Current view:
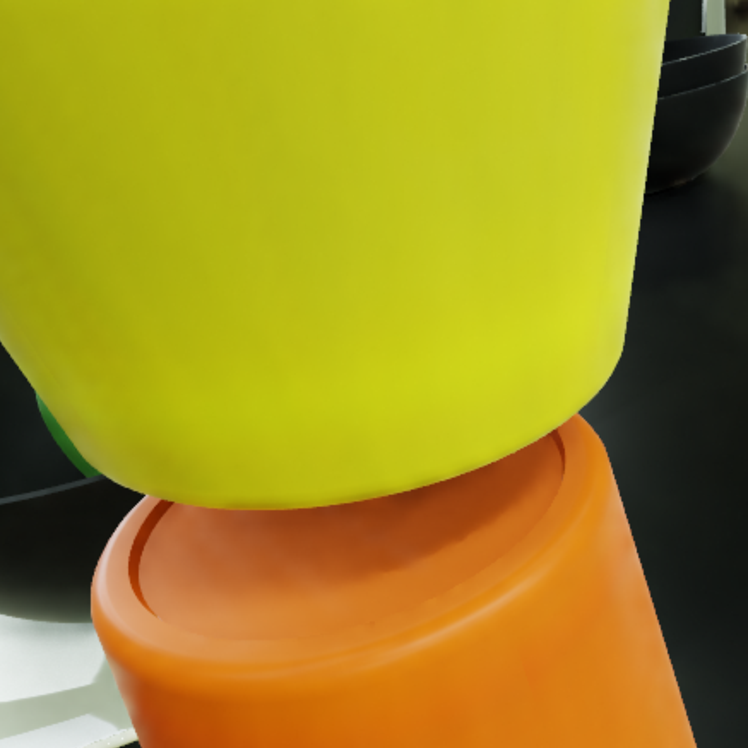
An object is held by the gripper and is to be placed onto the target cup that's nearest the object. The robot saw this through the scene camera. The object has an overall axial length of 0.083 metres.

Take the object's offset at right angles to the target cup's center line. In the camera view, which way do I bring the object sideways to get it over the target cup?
To the left
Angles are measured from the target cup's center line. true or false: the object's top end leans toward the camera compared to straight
true
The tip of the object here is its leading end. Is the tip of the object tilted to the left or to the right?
The tip is tilted to the left.
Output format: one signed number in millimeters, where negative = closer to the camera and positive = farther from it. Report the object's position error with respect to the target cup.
4.4
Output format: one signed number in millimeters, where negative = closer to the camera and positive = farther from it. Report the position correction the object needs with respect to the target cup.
-4.4
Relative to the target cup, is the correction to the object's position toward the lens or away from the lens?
Toward the lens
